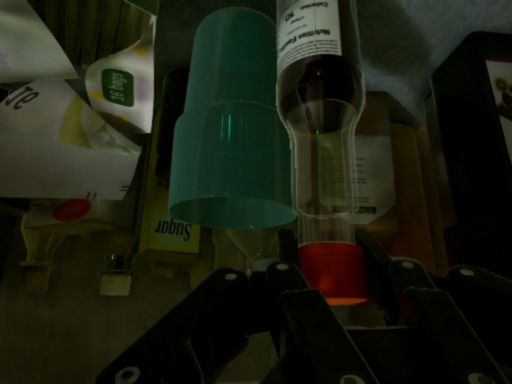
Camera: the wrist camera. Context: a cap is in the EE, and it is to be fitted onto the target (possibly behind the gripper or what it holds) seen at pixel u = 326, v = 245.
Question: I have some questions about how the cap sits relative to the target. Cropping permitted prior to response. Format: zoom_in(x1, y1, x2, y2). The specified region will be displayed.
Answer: zoom_in(260, 220, 360, 320)
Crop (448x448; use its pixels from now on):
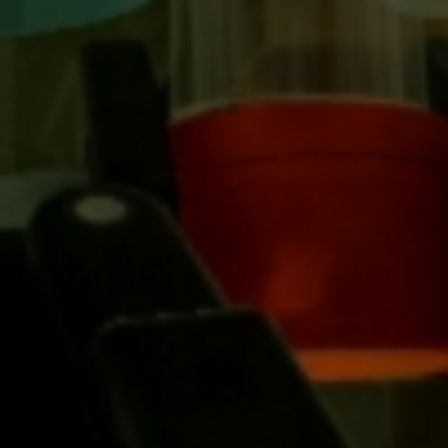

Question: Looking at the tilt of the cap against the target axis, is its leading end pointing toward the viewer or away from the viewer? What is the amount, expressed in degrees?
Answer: 5 deg away

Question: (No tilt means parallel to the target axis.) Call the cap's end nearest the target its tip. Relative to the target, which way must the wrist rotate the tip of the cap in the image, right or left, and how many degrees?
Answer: Right, 3 degrees

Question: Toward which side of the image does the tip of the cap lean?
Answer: Left

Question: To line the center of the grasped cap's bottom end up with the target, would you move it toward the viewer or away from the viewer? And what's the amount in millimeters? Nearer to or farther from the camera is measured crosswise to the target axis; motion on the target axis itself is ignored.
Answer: Can't tell exactly from this view: somewhere between 7.0 mm toward and 5.0 mm away. A closer look or another angle would help.

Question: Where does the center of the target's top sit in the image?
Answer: (298,115)

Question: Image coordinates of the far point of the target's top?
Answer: (298,134)

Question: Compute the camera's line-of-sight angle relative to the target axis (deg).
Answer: 81

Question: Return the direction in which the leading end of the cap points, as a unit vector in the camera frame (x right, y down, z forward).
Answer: [-0.01, -0.92, 0.40]

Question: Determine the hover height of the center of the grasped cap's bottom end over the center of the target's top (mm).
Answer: 2.4

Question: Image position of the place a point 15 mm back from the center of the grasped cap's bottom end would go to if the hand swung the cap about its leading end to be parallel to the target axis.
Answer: (301,289)

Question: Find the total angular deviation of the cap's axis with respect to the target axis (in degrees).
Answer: 6
